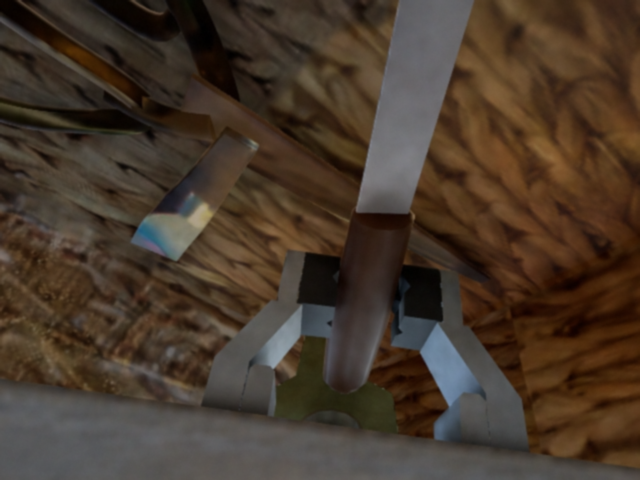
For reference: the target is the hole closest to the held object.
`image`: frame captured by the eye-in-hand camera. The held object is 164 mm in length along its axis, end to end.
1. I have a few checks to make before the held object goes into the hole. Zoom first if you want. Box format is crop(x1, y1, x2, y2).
crop(250, 270, 460, 480)
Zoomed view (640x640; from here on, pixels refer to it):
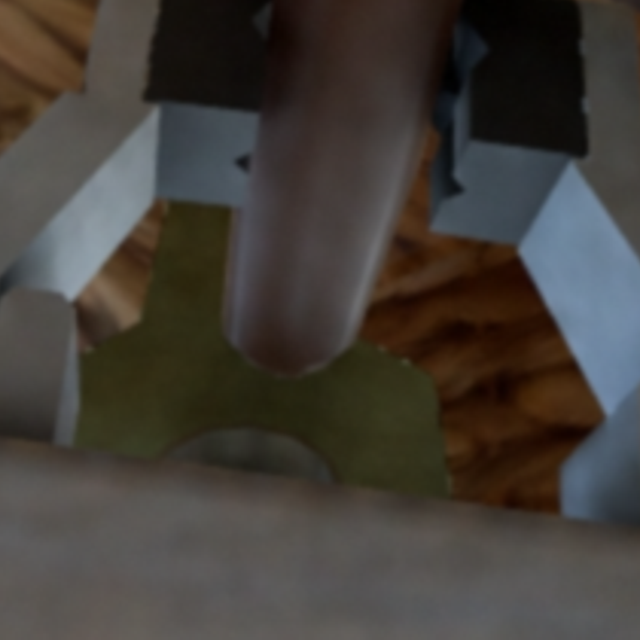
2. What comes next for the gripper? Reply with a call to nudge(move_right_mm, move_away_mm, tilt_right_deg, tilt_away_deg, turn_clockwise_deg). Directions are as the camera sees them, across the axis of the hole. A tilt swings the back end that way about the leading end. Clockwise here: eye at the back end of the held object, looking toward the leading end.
nudge(-0.5, -12.7, 0, 0, 0)
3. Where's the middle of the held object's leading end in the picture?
(287, 338)
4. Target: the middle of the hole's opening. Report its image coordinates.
(245, 490)
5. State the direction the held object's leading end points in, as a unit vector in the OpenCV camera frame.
[-0.07, 0.68, 0.73]
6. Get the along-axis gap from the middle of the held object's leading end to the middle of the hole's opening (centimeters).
1.65 cm
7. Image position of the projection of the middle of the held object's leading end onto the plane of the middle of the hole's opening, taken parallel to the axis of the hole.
(273, 396)
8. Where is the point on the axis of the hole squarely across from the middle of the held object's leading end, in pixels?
(258, 436)
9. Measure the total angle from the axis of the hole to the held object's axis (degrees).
1°
